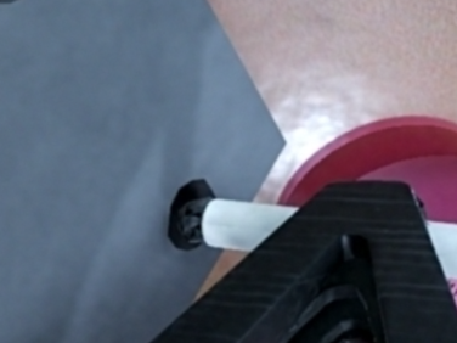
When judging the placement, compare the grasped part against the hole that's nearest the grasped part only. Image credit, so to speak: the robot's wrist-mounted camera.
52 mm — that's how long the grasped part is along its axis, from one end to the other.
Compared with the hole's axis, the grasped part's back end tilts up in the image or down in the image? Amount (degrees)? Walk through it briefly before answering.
Leading end at (179,217)
30 mm back along its center line: (384,241)
If it were straight, that would be at (363,264)
The difference has a component of 27.7 px up in the image
At about 8.03 px/mm, that's 27.7 / 8.03 = 3.4 mm
Its back end leans asin(3.4 / 30) = 7° that way, so its leading end points down in the image
So: up, 7°

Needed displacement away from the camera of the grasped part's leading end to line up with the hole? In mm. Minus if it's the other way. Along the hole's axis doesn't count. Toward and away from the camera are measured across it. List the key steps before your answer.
Leading end at (179,217), hole at (193,216)
Gap along the axis ≈ 1.5 mm
Pushed straight in, it lands at (171,215)
Its miss has a component of 22.0 px closer to the camera
Scale that way ≈ 4.31 px/mm
Offset = 22.0 / 4.31 = 5.1 mm
So: 5.1

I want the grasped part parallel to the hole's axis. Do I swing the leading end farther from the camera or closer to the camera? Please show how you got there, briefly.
If it were straight, the grasped part would be seen about 51° from end-on
It's seen about 61° from end-on
Its back end leans 61 - 51 = 10° farther from the camera, so its leading end points closer to the camera
So: farther
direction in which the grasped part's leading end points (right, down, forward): [-0.88, -0.09, 0.47]
